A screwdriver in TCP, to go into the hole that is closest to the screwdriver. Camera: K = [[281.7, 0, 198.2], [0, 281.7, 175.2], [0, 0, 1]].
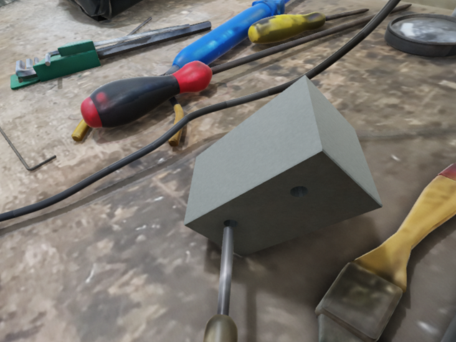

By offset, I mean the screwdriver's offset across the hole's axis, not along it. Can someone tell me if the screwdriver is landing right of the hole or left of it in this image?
It's landing left of it.
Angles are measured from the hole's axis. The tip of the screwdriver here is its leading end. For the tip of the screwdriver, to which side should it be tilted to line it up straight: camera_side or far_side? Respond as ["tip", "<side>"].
["tip", "camera_side"]
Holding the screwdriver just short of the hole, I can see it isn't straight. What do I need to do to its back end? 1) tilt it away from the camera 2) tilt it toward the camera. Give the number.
1
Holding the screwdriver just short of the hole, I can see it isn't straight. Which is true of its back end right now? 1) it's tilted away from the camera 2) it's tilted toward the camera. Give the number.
2
